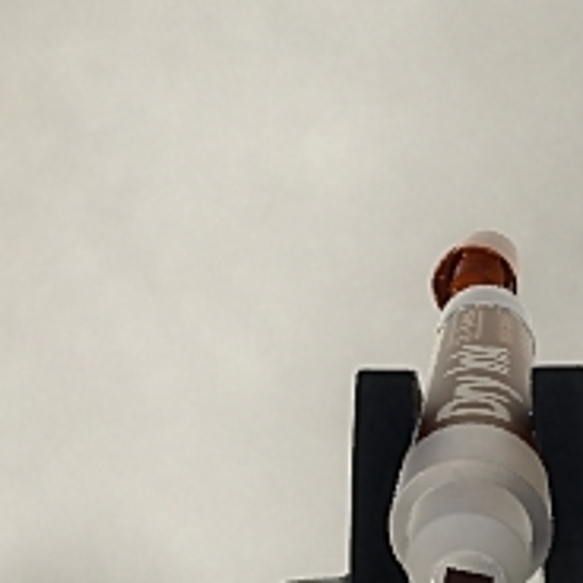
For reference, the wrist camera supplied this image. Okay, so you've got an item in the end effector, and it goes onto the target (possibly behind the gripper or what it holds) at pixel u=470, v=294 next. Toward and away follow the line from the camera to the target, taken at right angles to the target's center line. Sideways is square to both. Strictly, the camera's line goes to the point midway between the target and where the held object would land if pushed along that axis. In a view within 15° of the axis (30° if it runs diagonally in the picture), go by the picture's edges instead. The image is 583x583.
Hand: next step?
Swing the item's back end 4° left and 6° away from the camera, pivoting on its leading end. Move the item 6 mm left and 2 mm toward the camera. Then guide it straight on.
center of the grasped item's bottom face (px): (486, 329)
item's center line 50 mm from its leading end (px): (479, 409)
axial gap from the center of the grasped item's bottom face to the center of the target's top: 12 mm
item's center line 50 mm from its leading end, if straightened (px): (444, 431)
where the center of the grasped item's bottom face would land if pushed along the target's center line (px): (492, 312)
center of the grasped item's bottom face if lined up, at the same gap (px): (462, 310)
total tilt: 7°
